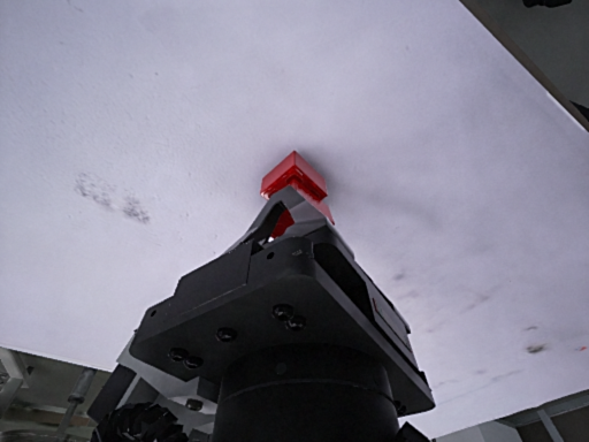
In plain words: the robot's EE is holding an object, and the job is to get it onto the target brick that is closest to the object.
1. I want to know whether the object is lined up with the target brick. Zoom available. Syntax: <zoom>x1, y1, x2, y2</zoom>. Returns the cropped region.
<zoom>230, 140, 350, 260</zoom>
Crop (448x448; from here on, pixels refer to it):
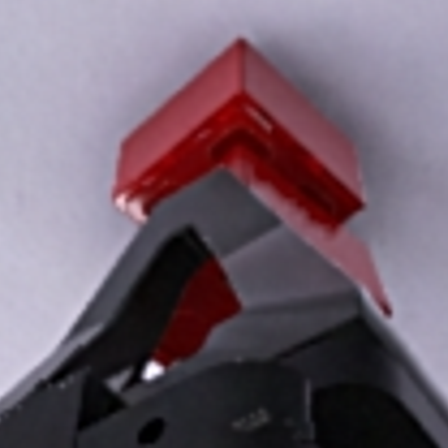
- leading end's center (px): (242,258)
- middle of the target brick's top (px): (238,210)
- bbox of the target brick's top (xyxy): [118, 103, 358, 303]
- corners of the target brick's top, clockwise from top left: (118,208), (241,103), (358,212), (236,303)
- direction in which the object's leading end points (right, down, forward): [-0.10, -0.58, 0.81]
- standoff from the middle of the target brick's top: 4.6 mm
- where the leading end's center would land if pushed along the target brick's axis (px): (242,242)

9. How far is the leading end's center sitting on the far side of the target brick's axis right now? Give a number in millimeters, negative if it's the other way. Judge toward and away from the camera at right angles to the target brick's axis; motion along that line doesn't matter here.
+6.7

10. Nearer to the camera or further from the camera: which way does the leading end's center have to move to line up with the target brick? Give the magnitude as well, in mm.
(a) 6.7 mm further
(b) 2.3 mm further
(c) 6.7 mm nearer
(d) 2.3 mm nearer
c

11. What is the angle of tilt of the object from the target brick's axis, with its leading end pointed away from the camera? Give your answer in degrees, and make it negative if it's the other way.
+3.4

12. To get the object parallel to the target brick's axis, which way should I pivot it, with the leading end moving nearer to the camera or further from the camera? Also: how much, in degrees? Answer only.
3.4 deg nearer

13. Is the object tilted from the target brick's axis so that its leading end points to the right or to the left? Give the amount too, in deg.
5.5 deg left

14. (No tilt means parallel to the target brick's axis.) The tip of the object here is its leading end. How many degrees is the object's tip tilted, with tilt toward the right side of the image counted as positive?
-5.5°
